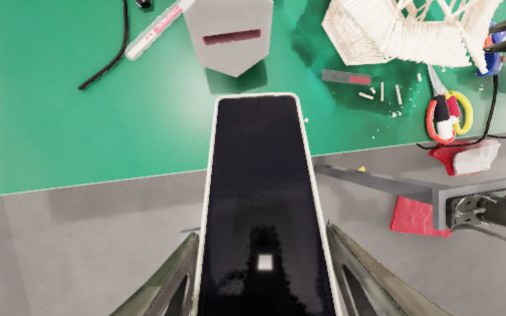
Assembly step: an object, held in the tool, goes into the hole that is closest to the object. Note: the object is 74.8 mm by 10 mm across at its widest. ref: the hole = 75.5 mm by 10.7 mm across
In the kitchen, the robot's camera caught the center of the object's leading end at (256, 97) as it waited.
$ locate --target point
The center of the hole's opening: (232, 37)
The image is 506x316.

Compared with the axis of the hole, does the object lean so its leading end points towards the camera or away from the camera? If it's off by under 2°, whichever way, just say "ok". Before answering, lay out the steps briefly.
If it were straight, the object would be seen about 47° from end-on
It's seen about 42° from end-on
Its tail end leans 47 - 42 = 5° towards the camera, so its leading end points away from the camera
So: Away

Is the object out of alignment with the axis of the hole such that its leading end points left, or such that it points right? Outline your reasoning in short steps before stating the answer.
Leading end at (256, 97)
50 mm back along its center line: (258, 142)
If it were straight, that would be at (272, 142)
The difference has a component of 13.4 px left
At about 1.26 px/mm, that's 13.4 / 1.26 = 10.6 mm
Its tail end leans asin(10.6 / 50) = 12° that way, so its leading end points right
So: Right

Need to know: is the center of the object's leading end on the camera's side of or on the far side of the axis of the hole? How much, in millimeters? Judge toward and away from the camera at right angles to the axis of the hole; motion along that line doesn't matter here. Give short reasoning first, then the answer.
Leading end at (256, 97), hole at (232, 37)
Gap along the axis ≈ 121.0 mm
Pushed straight in, it lands at (230, 25)
Its miss has a component of 11.7 px towards the camera
Scale that way ≈ 0.89 px/mm
Offset = 11.7 / 0.89 = 13.1 mm
So: Camera's side, 13.1 mm
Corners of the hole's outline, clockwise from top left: (202, 36), (260, 28), (260, 37), (204, 45)
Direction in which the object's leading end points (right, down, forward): [-0.02, -0.90, 0.44]
